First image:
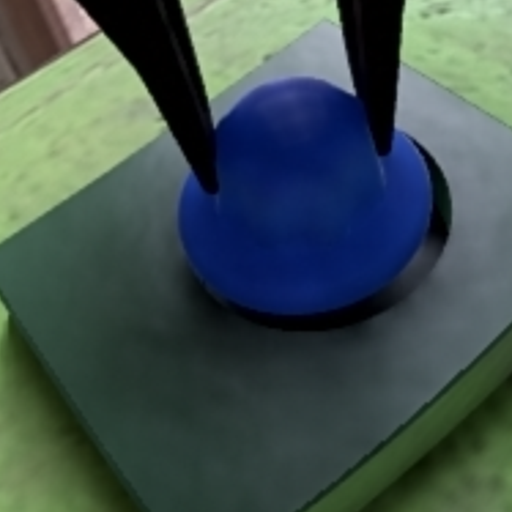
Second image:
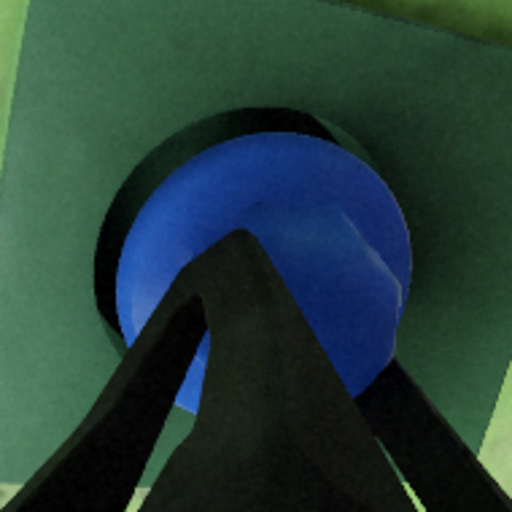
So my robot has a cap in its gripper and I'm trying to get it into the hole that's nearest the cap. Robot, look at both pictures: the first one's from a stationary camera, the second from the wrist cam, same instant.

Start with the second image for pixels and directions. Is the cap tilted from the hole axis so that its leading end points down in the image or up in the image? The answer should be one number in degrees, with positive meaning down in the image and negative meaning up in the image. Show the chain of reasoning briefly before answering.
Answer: Leading end at (267,282)
20 mm back along its center line: (307,326)
If it were straight, that would be at (308,327)
The difference has a component of 1.8 px up in the image
At about 5.52 px/mm, that's 1.8 / 5.52 = 0.3 mm
Its rear end leans asin(0.3 / 20) = 1° that way, so its leading end points down in the image
Final answer: +1
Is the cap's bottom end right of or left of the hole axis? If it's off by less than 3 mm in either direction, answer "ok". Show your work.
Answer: Leading end at (267,282), hole at (254,266)
Gap along the axis ≈ 3.3 mm
Pushed straight in, it lands at (262,276)
Its miss has a component of 7.3 px right
Scale that way ≈ 5.14 px/mm
Offset = 7.3 / 5.14 = 1.4 mm
Final answer: ok
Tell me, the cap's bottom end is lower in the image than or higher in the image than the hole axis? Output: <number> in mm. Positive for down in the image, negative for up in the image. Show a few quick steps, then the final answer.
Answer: Leading end at (267,282), hole at (254,266)
Gap along the axis ≈ 3.3 mm
Pushed straight in, it lands at (262,276)
Its miss has a component of 10.5 px down in the image
Scale that way ≈ 4.98 px/mm
Offset = 10.5 / 4.98 = 2.1 mm
Final answer: +2.1
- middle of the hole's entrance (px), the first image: (317,213)
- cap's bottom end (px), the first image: (304,204)
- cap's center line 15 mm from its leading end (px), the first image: (296,158)
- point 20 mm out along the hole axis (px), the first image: (305,152)
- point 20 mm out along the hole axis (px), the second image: (293,309)
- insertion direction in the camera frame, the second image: [-0.36, -0.32, 0.87]
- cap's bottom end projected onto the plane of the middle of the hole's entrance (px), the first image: (306,213)
